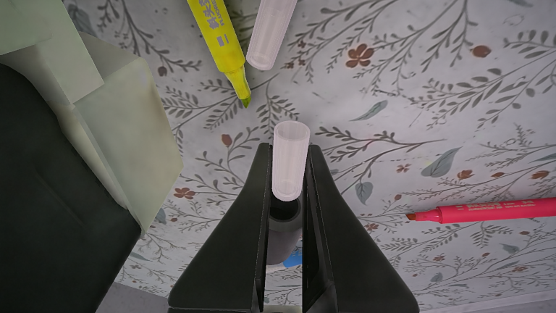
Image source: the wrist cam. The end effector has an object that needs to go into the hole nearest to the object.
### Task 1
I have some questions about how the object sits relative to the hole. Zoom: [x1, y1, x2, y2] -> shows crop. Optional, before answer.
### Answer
[220, 80, 350, 210]
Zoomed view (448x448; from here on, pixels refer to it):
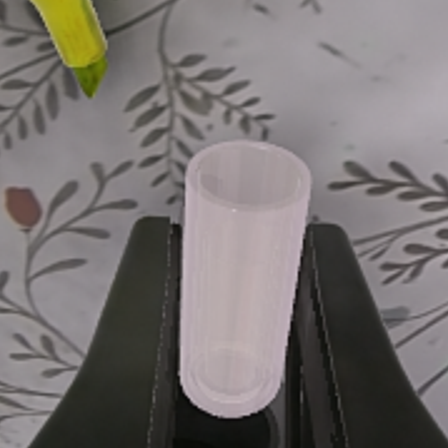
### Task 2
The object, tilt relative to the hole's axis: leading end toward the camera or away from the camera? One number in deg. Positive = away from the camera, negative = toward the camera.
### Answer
-3
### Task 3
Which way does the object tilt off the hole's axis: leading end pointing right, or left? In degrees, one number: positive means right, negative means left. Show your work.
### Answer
Leading end at [229, 379]
30 mm back along its center line: [244, 216]
If it were straight, that would be at [281, 235]
The difference has a component of 41.0 px left
At about 8.07 px/mm, that's 41.0 / 8.07 = 5.1 mm
Its rear end leans asin(5.1 / 30) = 10° that way, so its leading end points right
So: +10
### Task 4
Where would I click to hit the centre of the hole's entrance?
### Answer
[211, 428]
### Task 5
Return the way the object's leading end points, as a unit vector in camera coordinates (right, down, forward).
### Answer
[-0.04, 0.76, 0.65]
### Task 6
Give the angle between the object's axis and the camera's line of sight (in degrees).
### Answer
43
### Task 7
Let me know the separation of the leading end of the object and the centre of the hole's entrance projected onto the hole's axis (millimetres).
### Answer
12.5
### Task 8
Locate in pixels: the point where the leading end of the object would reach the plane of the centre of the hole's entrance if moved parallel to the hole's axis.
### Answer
[212, 427]
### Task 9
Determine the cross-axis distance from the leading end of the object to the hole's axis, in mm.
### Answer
0.3
